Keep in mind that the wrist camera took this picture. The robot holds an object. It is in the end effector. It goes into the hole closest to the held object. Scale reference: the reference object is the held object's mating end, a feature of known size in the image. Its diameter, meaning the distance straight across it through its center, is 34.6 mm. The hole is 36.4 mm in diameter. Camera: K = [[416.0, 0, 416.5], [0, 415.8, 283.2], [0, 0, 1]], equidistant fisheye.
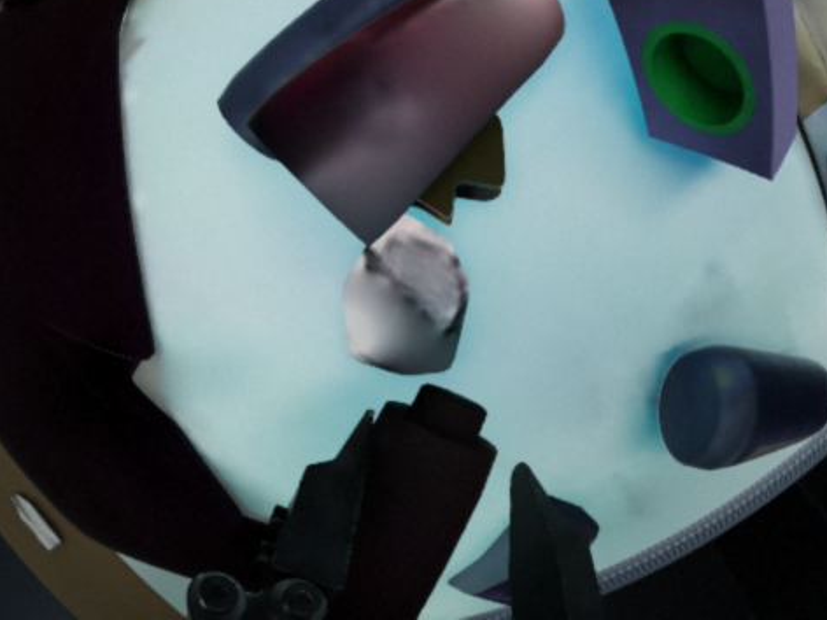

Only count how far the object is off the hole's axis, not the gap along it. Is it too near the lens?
No
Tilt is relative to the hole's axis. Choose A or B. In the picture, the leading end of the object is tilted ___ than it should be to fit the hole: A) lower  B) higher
B
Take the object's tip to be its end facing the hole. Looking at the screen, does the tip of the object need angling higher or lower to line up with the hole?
Lower
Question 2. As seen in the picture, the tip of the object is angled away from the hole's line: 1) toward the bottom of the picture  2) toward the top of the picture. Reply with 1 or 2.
2
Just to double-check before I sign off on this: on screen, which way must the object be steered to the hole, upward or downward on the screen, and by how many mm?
Upward, 10.7 mm
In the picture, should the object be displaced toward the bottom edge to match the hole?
No
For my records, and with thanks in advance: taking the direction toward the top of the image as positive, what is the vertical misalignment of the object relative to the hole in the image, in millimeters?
-10.7 mm
